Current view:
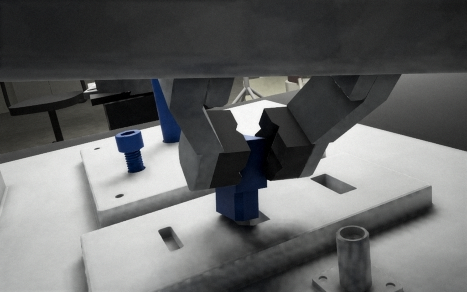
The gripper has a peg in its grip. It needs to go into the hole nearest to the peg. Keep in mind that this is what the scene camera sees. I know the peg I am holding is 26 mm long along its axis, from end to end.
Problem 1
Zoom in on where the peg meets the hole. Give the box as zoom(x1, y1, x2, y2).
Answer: zoom(200, 160, 320, 280)
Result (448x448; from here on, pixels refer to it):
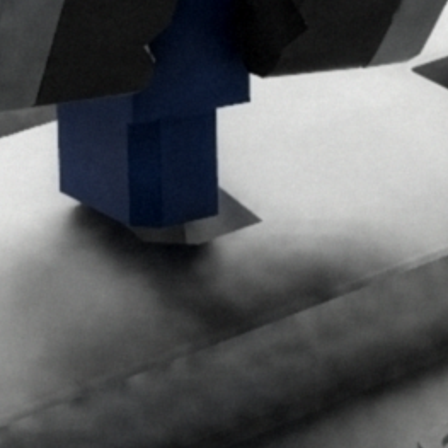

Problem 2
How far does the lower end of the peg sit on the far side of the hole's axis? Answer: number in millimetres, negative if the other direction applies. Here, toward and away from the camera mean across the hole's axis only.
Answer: -3.2

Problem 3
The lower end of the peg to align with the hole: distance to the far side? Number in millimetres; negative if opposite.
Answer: 3.2

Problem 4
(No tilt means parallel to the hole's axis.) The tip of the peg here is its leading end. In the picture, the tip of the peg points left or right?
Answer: left

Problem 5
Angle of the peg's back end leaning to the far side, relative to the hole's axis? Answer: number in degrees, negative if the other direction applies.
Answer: 9

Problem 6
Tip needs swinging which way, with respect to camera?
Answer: Away from the camera.
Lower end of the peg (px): (131, 200)
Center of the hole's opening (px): (167, 199)
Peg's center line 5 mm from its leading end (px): (129, 147)
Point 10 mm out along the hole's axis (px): (152, 101)
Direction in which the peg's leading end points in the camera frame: [0.03, 0.99, 0.14]
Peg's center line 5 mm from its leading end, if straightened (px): (123, 150)
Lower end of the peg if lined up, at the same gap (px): (164, 179)
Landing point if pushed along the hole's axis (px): (134, 220)
